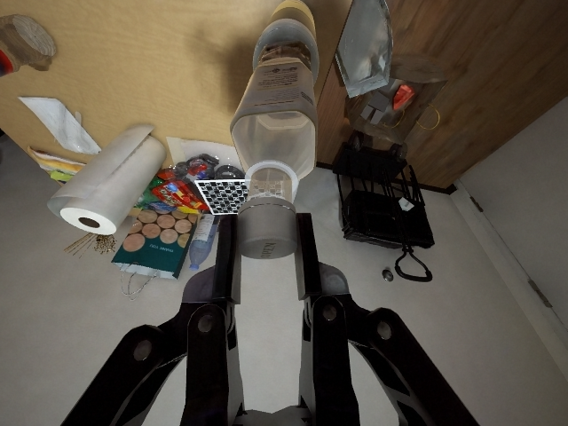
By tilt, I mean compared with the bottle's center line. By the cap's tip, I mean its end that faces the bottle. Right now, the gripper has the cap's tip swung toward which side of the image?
Left
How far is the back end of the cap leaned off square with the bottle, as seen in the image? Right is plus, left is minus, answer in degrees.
7°
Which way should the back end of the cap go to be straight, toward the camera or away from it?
Toward the camera, by 5°.
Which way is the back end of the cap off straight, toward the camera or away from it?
Away from the camera, by 5°.
